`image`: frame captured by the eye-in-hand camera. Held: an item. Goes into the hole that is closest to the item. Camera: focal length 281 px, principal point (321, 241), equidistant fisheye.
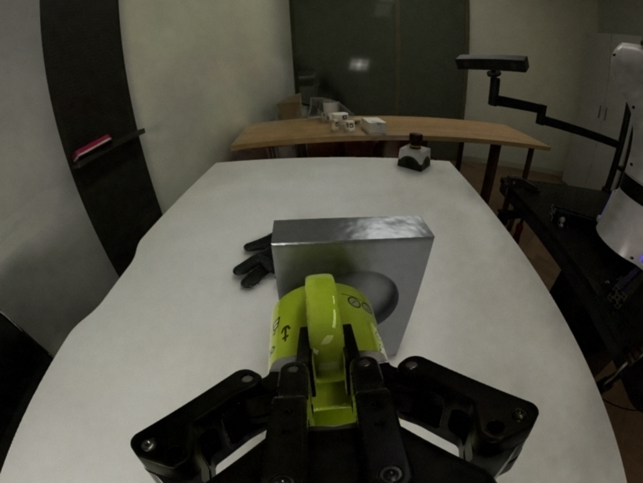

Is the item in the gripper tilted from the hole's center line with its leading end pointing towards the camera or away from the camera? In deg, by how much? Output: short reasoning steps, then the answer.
Leading end at (322, 319)
50 mm back along its center line: (328, 371)
If it were straight, that would be at (327, 372)
The difference has a component of 0.8 px towards the camera
At about 0.64 px/mm, that's 0.8 / 0.64 = 1.2 mm
Its rear end leans asin(1.2 / 50) = 1° that way, so its leading end points away from the camera
Answer: Away, 1°

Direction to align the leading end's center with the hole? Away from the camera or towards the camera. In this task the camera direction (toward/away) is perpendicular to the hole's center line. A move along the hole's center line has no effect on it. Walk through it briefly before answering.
Leading end at (322, 319), hole at (352, 305)
Gap along the axis ≈ 18.8 mm
Pushed straight in, it lands at (320, 302)
Its miss has a component of 7.9 px towards the camera
Scale that way ≈ 0.74 px/mm
Offset = 7.9 / 0.74 = 10.7 mm
Answer: Away

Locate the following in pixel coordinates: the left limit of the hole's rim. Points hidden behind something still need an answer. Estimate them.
(306, 312)

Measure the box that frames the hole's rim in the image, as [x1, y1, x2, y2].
[305, 270, 398, 333]

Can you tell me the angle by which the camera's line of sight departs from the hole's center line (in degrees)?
50°

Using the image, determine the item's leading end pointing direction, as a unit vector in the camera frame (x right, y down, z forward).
[-0.08, -0.56, 0.83]

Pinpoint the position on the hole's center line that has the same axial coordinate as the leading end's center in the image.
(356, 322)
